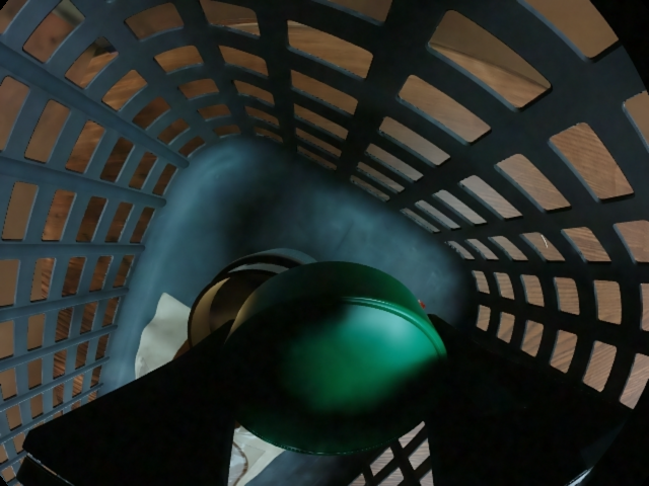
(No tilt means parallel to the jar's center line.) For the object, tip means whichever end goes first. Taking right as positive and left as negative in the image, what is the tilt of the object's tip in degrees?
-3°

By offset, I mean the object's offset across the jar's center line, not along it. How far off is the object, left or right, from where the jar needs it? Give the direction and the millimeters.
26.4 mm right

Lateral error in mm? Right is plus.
26.4 mm

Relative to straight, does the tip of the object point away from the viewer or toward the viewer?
toward

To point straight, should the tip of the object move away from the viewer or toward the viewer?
away

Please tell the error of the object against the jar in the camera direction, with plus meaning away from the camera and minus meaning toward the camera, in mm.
-8.6 mm

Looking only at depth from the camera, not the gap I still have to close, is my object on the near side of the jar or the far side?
It's on the near side.

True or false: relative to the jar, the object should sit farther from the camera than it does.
True
